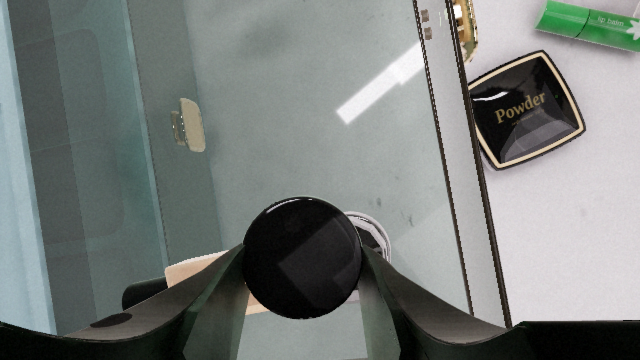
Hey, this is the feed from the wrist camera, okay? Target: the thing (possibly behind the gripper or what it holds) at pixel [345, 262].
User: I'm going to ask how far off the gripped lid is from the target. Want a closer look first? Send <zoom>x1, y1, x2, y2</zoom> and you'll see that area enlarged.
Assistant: <zoom>210, 80, 470, 340</zoom>
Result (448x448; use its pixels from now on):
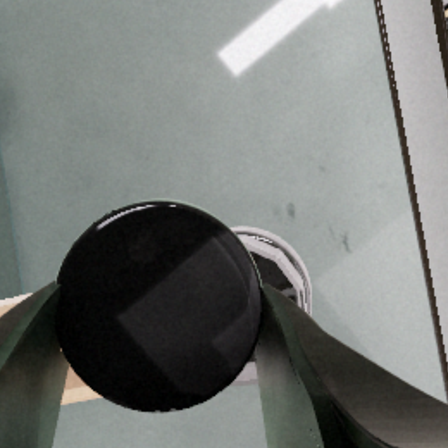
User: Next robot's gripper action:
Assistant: Tilt the gripped lid's rear end 11° left, pivoting on its leading end. Shift the gripped lid 14.9 mm right and 9.3 mm down in the image. Then guide it straight on.
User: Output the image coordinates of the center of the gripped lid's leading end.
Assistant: [161, 292]
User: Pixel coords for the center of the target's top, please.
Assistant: [232, 314]
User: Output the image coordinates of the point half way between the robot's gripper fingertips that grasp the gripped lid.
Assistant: [159, 272]
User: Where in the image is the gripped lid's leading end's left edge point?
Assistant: [66, 292]
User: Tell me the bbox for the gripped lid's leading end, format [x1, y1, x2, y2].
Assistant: [67, 198, 255, 387]
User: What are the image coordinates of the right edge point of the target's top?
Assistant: [307, 317]
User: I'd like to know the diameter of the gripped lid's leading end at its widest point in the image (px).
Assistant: 189 px
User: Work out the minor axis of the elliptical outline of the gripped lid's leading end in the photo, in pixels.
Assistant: 187 px
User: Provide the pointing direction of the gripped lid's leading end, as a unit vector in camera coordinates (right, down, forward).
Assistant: [-0.01, 0.03, 1.00]
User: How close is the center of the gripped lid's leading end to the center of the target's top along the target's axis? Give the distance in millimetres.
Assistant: Hard to tell from nearly end-on: probably 6 to 24 mm. A look from the side would settle it.
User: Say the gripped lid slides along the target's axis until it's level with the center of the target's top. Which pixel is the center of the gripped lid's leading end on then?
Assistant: [178, 278]
